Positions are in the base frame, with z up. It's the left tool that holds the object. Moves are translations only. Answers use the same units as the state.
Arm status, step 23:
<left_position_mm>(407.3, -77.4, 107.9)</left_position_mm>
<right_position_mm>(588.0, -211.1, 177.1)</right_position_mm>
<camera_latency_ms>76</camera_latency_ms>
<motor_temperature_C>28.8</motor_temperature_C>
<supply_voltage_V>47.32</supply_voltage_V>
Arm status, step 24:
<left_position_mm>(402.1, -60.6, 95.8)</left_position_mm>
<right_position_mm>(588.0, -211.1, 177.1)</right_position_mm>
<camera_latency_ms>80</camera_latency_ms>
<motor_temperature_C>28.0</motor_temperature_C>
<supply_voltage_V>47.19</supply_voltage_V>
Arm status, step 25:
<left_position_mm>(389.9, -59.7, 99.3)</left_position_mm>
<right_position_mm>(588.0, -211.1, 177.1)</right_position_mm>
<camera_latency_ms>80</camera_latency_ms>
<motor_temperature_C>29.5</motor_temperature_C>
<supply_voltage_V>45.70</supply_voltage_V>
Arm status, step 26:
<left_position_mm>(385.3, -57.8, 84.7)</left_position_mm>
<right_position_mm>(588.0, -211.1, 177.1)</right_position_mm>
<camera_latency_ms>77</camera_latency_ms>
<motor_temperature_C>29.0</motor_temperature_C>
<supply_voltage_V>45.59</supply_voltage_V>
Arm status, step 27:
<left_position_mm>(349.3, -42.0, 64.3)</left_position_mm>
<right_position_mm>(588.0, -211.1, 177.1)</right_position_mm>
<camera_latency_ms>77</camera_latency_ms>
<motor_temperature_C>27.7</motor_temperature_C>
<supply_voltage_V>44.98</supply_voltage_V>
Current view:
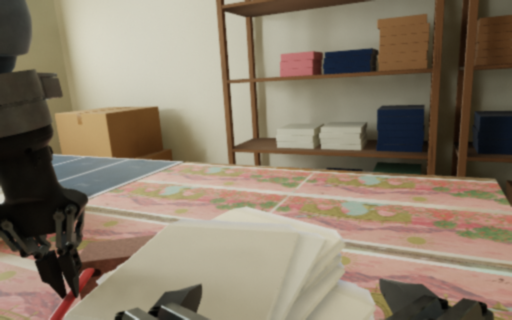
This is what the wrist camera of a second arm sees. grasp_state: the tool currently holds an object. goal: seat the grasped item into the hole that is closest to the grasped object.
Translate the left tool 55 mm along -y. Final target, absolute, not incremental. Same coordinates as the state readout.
(349.3, -97.0, 64.3)

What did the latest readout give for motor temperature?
27.7 C
